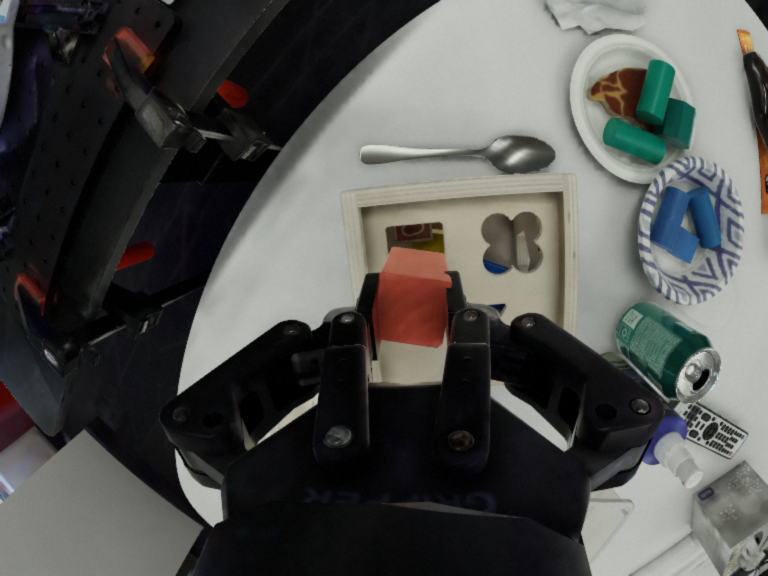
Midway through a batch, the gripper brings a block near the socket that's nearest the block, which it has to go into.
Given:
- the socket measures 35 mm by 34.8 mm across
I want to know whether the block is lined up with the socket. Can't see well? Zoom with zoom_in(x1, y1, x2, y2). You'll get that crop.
zoom_in(340, 190, 480, 330)
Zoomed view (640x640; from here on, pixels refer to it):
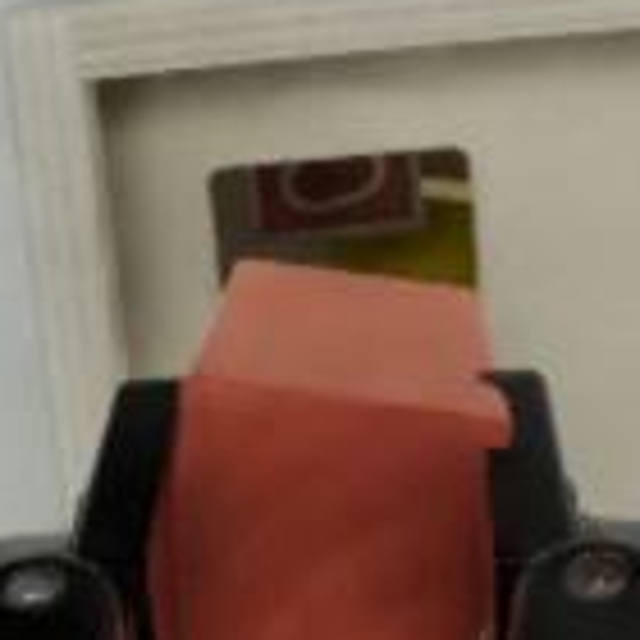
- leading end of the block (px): [343, 390]
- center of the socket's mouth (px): [349, 287]
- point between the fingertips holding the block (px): [331, 459]
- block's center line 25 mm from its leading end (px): [337, 446]
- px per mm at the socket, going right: 7.5
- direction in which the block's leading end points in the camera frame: [0.10, -0.27, 0.96]
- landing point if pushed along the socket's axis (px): [343, 343]
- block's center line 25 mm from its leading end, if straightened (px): [343, 446]
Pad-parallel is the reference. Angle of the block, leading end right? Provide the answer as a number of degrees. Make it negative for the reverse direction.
0.5
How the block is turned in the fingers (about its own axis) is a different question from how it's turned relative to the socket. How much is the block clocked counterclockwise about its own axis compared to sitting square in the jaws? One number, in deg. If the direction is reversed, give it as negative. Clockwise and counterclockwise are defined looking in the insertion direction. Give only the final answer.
-9.7
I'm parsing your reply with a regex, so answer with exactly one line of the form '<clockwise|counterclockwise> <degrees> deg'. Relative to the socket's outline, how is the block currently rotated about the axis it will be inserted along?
clockwise 12.2 deg
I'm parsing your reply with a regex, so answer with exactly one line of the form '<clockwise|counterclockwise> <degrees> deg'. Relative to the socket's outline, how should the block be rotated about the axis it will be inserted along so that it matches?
counterclockwise 12.2 deg
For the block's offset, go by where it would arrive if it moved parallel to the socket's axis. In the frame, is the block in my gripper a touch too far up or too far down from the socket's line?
down
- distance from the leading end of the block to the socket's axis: 7.6 mm
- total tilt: 1.5 deg
